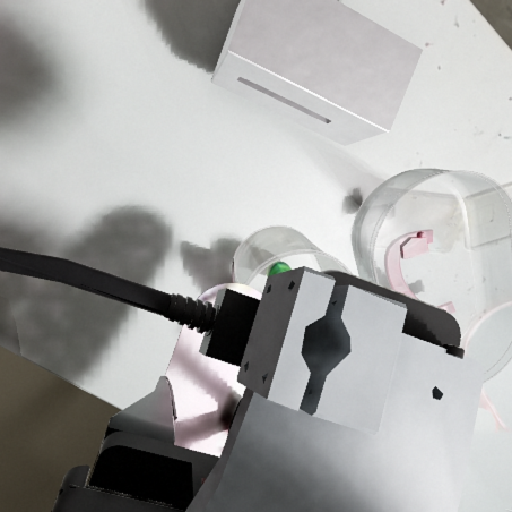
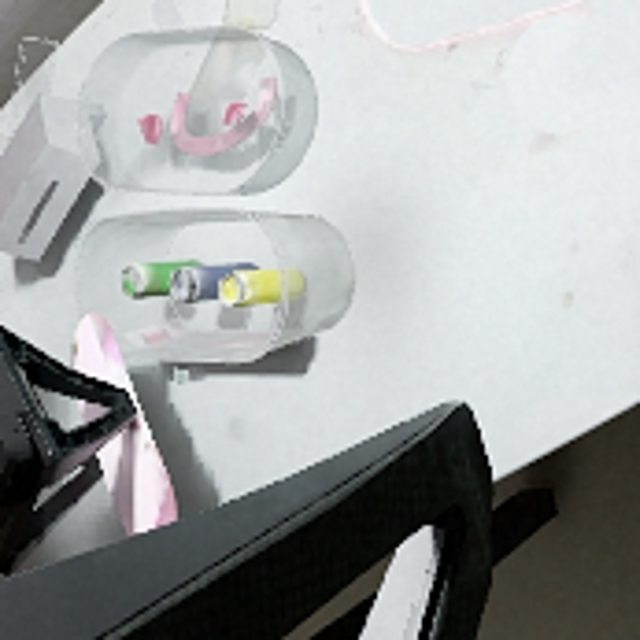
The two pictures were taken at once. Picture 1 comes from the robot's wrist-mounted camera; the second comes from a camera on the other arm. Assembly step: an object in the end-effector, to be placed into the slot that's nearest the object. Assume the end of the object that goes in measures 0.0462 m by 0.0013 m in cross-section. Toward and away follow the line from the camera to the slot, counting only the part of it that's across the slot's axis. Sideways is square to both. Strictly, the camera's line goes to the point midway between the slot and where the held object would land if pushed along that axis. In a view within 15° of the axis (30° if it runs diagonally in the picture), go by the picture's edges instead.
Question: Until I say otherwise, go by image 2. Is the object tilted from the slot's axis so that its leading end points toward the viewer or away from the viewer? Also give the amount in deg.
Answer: Away, 1 degree
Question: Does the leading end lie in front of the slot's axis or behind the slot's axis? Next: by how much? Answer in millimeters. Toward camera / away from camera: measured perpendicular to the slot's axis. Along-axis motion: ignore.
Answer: In front, 13.1 mm
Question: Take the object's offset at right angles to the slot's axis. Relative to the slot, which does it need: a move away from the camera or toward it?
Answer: away
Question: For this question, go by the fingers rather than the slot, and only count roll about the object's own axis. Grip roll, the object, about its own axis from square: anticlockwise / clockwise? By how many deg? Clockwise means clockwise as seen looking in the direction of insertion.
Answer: Clockwise, 2 degrees
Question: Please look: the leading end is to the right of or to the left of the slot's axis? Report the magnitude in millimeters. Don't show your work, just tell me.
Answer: Right, 7.2 mm
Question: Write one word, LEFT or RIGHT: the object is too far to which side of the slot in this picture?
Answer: RIGHT
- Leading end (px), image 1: (246, 285)
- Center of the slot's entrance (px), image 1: (285, 100)
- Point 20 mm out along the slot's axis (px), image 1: (270, 140)
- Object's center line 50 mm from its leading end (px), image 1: (213, 375)
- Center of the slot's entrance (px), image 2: (37, 212)
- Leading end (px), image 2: (79, 323)
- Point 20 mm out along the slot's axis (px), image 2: (43, 239)
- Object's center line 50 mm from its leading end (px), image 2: (107, 405)
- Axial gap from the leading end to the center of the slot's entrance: 90.9 mm
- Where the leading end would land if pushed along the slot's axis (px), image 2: (44, 193)
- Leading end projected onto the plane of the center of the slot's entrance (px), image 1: (313, 112)
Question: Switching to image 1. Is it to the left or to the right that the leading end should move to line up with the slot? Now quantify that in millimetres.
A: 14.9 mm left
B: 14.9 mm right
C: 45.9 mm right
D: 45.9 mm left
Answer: A
